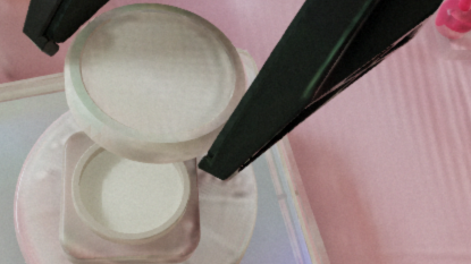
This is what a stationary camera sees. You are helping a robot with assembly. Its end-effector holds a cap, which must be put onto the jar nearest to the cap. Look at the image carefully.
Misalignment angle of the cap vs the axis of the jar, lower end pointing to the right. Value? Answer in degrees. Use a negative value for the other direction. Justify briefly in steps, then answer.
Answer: Lower end at [154, 87]
10 mm back along its center line: [161, 56]
If it were straight, that would be at [158, 59]
The difference has a component of 2.9 px to the right
At about 6.08 px/mm, that's 2.9 / 6.08 = 0.5 mm
Its top leans asin(0.5 / 10) = 3° that way, so its lower end points to the left
Final answer: -3

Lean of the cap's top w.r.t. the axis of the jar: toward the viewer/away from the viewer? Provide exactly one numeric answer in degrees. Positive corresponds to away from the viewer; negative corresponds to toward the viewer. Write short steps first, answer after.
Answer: Lower end at [154, 87]
10 mm back along its center line: [161, 56]
If it were straight, that would be at [158, 59]
The difference has a component of 3.9 px away from the viewer
At about 5.18 px/mm, that's 3.9 / 5.18 = 0.8 mm
Its top leans asin(0.8 / 10) = 5° that way, so its lower end points toward the viewer
Final answer: 5

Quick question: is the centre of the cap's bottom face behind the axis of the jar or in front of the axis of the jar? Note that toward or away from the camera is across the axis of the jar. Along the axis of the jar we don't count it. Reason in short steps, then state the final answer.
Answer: Lower end at [154, 87], jar at [131, 184]
Gap along the axis ≈ 36.2 mm
Pushed straight on, it lands at [146, 162]
Its miss has a component of 22.8 px away from the viewer
Scale that way ≈ 4.25 px/mm
Offset = 22.8 / 4.25 = 5.4 mm
Final answer: behind

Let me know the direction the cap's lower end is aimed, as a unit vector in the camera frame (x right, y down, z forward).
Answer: [-0.22, 0.55, 0.80]

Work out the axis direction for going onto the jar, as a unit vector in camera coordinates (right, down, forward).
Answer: [-0.17, 0.49, 0.85]

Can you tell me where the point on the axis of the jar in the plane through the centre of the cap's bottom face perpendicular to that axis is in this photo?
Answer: [135, 113]
